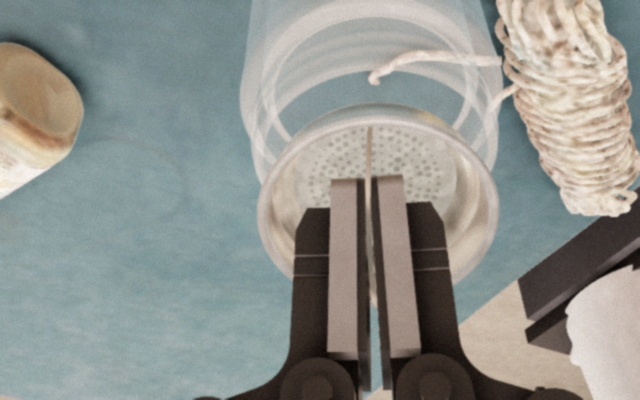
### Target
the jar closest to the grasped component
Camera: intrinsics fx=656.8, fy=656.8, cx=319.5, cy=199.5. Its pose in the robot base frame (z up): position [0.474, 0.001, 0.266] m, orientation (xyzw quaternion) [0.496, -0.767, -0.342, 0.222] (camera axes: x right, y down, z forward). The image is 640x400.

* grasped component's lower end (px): (374, 183)
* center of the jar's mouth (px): (374, 162)
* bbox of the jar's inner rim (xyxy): [262, 72, 488, 232]
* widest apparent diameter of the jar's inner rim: 226 px
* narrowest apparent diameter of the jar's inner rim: 159 px
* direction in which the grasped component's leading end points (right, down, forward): [0.03, -0.59, 0.81]
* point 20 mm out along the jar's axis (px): (379, 226)
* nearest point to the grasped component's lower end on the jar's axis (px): (376, 181)
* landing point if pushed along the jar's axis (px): (373, 164)
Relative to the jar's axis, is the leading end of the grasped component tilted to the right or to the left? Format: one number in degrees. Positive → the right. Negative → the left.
+1
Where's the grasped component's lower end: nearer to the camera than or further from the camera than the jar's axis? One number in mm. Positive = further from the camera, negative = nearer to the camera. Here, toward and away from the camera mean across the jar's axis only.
+0.6
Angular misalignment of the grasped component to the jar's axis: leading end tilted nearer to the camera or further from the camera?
further
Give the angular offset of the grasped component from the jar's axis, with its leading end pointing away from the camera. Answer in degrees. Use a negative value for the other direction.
+12
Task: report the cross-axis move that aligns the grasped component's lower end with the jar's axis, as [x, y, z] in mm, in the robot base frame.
[0.4, -0.5, 0.0]
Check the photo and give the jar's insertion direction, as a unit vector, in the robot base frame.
[0.00, 0.00, -1.00]
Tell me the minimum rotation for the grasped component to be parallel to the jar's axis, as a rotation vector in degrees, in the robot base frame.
[-3, -12, 0]
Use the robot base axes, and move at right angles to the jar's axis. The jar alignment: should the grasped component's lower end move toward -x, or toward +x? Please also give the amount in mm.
+x, 0.4 mm
